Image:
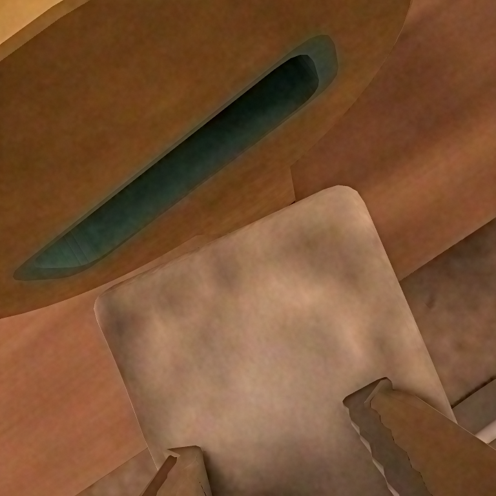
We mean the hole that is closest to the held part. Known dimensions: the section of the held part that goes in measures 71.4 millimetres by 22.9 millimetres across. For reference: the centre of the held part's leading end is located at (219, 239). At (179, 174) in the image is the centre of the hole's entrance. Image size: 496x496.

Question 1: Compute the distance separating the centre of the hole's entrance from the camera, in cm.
11.9 cm

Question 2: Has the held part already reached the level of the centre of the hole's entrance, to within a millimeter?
no

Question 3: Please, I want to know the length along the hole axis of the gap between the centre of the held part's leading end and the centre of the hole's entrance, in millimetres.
16 mm

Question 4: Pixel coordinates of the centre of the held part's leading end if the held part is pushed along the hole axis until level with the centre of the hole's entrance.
(185, 188)

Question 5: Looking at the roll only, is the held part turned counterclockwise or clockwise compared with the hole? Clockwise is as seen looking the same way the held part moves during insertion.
counterclockwise

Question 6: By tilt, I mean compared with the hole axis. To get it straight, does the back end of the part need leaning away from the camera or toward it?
Toward the camera

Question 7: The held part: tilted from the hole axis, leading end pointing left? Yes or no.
no

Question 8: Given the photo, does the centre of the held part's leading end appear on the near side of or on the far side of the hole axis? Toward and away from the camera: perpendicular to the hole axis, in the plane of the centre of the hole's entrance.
far side

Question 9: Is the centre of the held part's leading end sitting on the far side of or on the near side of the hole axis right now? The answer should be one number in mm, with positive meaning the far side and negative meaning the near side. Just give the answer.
+11
